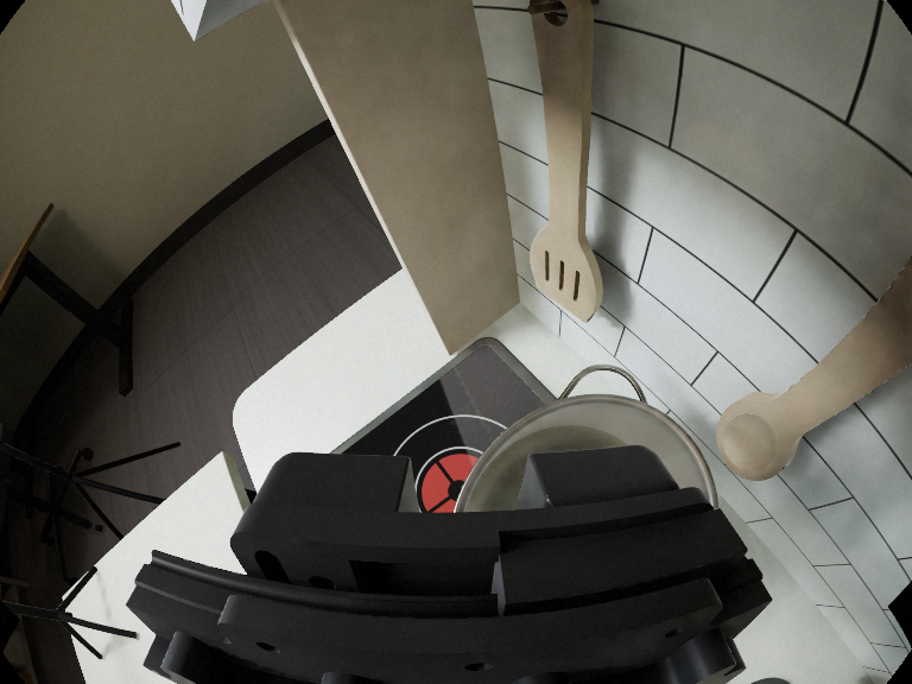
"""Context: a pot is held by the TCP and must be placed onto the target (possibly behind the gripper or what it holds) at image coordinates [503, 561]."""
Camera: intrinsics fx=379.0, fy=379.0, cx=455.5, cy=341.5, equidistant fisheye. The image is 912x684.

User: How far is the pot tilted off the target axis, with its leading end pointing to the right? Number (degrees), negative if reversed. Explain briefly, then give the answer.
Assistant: Leading end at [564, 528]
10 mm back along its center line: [570, 530]
If it were straight, that would be at [565, 528]
The difference has a component of 4.8 px to the right
At about 2.0 px/mm, that's 4.8 / 2.0 = 2.4 mm
Its rear end leans asin(2.4 / 10) = 14° that way, so its leading end points to the left
Answer: -14
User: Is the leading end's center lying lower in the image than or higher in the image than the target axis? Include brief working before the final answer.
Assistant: Leading end at [564, 528], target at [503, 561]
Gap along the axis ≈ 42.0 mm
Pushed straight on, it lands at [560, 530]
Its miss has a component of 27.4 px toward the top of the picture
Scale that way ≈ 1.53 px/mm
Offset = 27.4 / 1.53 = 17.9 mm
Answer: higher
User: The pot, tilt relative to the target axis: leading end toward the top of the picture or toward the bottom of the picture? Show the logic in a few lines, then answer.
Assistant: Leading end at [564, 528]
10 mm back along its center line: [570, 530]
If it were straight, that would be at [565, 528]
The difference has a component of 2.9 px toward the bottom of the picture
At about 1.94 px/mm, that's 2.9 / 1.94 = 1.5 mm
Its rear end leans asin(1.5 / 10) = 9° that way, so its leading end points toward the top of the picture
Answer: up
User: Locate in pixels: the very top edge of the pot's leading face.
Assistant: [561, 440]
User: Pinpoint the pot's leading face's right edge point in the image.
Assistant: [643, 515]
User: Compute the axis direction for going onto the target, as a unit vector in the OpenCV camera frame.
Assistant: [0.21, 0.49, 0.85]
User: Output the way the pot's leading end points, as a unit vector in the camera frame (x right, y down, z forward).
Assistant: [-0.03, 0.37, 0.93]
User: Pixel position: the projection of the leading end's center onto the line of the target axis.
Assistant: [495, 565]
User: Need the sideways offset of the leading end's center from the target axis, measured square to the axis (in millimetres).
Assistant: 40.3
